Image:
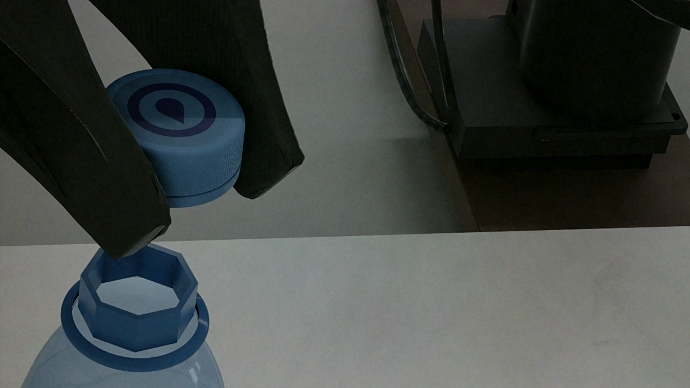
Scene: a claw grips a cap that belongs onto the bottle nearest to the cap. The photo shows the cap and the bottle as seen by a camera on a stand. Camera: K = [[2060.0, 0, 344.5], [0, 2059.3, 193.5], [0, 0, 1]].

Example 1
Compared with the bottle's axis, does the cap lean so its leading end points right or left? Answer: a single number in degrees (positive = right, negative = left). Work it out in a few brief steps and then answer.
Leading end at (165, 160)
10 mm back along its center line: (170, 122)
If it were straight, that would be at (169, 123)
The difference has a component of 0.6 px right
At about 4.9 px/mm, that's 0.6 / 4.9 = 0.1 mm
Its rear end leans asin(0.1 / 10) = 1° that way, so its leading end points left
So: -1
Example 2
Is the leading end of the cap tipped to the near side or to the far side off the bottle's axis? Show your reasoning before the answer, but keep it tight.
If it were straight, the cap would be seen about 50° from end-on
It's seen about 52° from end-on
Its rear end leans 52 - 50 = 2° to the far side, so its leading end points to the near side
So: near side
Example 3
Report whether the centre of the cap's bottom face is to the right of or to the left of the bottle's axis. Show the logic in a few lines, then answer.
Leading end at (165, 160), bottle at (139, 278)
Gap along the axis ≈ 33.1 mm
Pushed straight on, it lands at (151, 275)
Its miss has a component of 11.7 px right
Scale that way ≈ 4.6 px/mm
Offset = 11.7 / 4.6 = 2.5 mm
So: right
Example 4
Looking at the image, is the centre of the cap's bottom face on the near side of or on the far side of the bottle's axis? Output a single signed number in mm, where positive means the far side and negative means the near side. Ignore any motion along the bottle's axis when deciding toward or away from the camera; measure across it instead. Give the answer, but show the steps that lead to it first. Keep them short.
Leading end at (165, 160), bottle at (139, 278)
Gap along the axis ≈ 33.1 mm
Pushed straight on, it lands at (151, 275)
Its miss has a component of 4.3 px to the far side
Scale that way ≈ 3.15 px/mm
Offset = 4.3 / 3.15 = 1.4 mm
So: 1.4
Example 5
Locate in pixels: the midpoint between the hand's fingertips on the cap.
(205, 206)
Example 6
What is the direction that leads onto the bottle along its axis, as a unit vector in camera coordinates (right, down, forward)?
[-0.15, 0.75, 0.65]
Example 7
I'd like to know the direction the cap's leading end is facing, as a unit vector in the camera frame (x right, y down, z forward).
[-0.16, 0.77, 0.62]
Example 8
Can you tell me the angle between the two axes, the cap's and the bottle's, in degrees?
2 degrees
